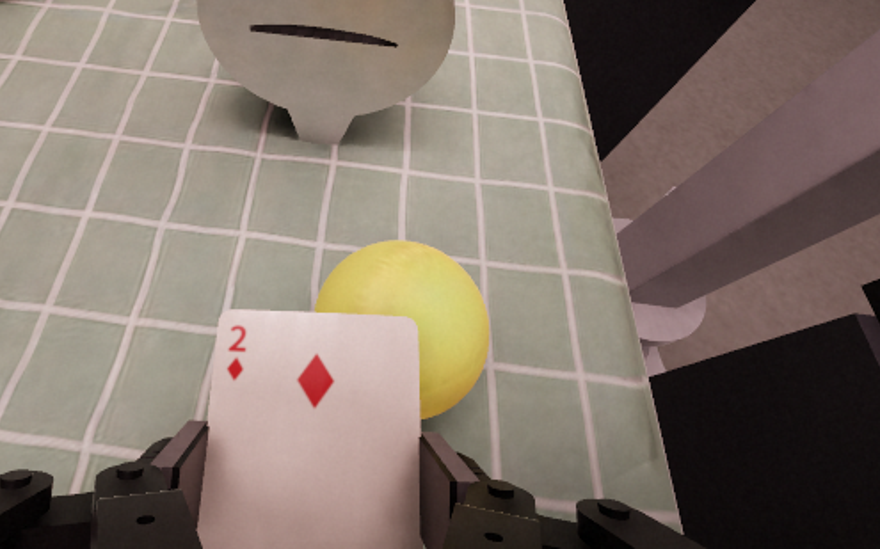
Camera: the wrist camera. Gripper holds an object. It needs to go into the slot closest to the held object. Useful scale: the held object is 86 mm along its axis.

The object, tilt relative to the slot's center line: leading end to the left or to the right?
left
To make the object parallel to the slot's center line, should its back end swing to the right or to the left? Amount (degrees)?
5° left
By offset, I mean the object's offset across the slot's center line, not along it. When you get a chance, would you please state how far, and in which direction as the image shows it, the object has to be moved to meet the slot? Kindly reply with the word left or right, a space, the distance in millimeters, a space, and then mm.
left 11.0 mm
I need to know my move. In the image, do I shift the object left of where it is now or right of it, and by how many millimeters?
Left of it, 11.0 mm
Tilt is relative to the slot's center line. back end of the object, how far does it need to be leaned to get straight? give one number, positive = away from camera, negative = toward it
-12°
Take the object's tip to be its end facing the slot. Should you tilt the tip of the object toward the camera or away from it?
away
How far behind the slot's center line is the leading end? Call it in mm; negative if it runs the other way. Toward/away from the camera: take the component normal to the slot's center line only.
1.3
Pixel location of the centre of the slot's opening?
(323, 33)
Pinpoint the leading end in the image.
(318, 312)
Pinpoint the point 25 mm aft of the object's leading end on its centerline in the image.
(314, 408)
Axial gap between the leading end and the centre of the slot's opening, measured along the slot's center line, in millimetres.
114.5 mm
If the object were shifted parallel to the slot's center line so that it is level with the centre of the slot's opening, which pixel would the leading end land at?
(349, 39)
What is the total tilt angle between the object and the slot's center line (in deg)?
13
